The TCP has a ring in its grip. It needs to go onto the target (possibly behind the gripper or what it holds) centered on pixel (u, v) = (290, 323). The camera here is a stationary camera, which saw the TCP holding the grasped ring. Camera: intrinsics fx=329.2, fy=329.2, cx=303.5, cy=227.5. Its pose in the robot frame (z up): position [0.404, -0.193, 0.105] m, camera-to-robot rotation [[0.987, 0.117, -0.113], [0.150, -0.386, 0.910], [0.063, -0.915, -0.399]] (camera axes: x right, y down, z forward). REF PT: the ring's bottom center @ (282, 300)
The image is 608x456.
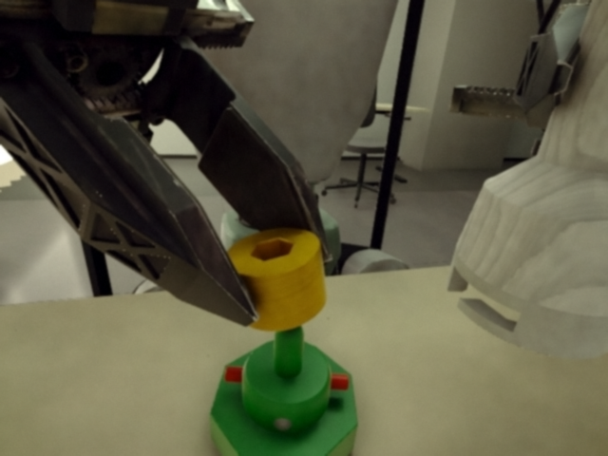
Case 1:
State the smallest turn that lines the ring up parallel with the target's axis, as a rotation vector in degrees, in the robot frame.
[-3, 11, 0]

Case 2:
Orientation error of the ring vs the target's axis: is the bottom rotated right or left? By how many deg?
right, 11.3°

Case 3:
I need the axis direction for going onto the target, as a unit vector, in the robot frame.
[0.00, 0.00, -1.00]
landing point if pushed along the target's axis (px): (281, 320)

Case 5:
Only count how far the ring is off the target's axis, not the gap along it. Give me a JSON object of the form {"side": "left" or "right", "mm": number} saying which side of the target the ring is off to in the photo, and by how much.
{"side": "left", "mm": 2.6}

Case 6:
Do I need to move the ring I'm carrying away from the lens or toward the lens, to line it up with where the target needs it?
I need to move it toward the lens.
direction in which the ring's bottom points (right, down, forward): [0.13, 0.90, 0.41]
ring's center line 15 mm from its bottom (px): (273, 255)
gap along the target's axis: 7.2 mm

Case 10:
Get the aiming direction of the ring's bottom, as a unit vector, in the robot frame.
[0.19, 0.05, -0.98]

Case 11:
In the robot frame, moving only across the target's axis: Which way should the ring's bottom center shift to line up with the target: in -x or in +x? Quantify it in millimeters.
+x, 2.8 mm

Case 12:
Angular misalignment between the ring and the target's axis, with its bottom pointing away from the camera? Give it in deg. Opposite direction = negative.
+0.9
